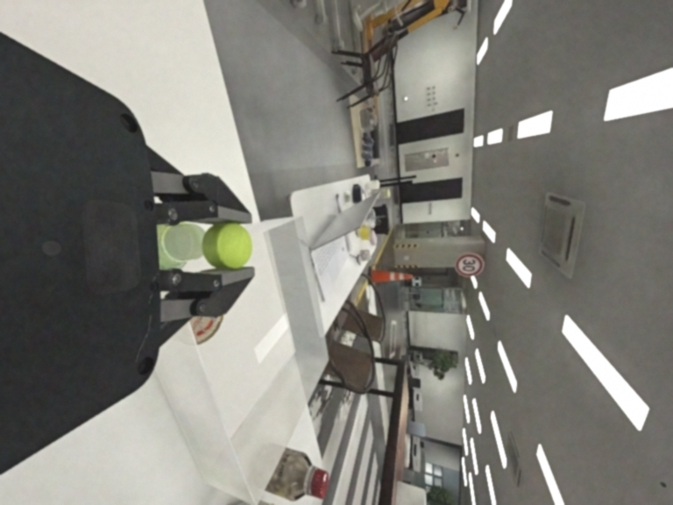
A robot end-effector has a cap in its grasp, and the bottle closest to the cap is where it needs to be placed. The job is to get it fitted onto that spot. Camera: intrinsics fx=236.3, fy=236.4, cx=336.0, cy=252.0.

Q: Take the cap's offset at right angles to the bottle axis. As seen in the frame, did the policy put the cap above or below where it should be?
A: Below

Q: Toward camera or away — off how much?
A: 2.0 mm toward the camera.

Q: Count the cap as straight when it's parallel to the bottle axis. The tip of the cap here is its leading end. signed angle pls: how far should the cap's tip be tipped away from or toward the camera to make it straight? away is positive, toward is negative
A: -3°

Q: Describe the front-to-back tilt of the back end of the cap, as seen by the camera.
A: Leaning toward the camera
